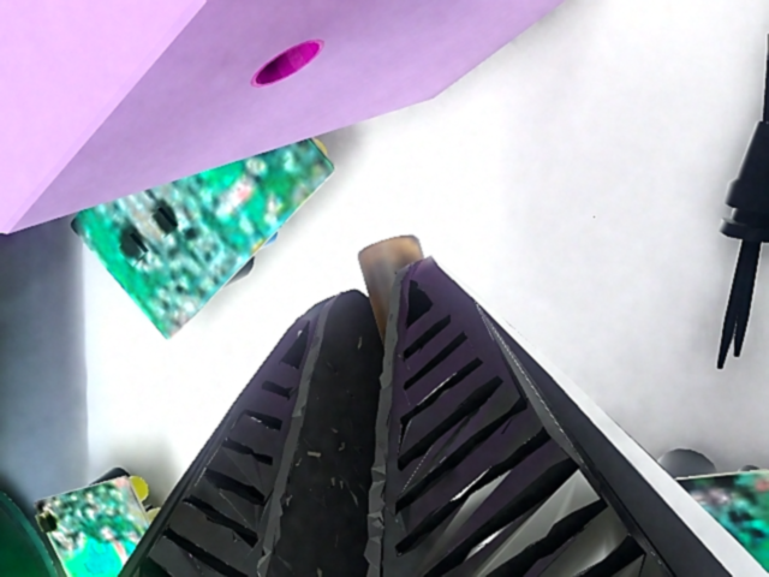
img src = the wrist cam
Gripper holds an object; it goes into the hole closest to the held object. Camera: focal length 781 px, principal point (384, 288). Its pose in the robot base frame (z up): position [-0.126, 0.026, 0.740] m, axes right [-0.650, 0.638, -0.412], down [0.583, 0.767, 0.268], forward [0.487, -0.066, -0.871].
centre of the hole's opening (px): (287, 63)
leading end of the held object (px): (387, 245)
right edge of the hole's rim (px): (319, 44)
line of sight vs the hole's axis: 74 degrees
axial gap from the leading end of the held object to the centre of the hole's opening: 20.6 mm
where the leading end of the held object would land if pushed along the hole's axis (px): (286, 71)
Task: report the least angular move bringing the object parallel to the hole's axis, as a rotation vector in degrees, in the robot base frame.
[-16, 3, 6]
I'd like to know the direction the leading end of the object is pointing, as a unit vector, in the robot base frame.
[-0.29, -0.92, -0.28]
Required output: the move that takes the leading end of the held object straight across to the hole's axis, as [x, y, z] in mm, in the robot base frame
[-1.5, 0.3, 1.8]
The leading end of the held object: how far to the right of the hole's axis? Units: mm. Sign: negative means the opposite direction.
-0.5
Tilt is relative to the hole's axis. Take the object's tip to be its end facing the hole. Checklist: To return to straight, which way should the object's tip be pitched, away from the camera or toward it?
The tip should be pitched 12° toward the camera.
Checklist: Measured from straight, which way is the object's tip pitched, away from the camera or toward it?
The tip is pitched 12° away from the camera.
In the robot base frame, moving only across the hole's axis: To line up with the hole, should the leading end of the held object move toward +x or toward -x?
-x
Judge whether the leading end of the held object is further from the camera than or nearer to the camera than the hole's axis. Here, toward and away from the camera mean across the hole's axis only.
further
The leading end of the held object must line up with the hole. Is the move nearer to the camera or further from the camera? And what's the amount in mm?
nearer, 2.2 mm
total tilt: 17 degrees
